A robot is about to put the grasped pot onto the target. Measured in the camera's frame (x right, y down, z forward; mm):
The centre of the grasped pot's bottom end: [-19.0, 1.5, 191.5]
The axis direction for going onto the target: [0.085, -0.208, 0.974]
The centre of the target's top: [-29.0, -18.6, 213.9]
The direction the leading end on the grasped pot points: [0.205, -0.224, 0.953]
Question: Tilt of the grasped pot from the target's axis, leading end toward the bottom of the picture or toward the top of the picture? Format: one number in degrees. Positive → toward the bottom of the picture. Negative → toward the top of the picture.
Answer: -1
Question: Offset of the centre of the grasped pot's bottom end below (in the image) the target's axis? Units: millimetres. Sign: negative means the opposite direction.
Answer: +15
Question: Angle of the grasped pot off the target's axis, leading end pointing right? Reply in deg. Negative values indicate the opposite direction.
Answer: +7
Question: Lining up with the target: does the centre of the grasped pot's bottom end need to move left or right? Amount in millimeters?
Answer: 12 mm left
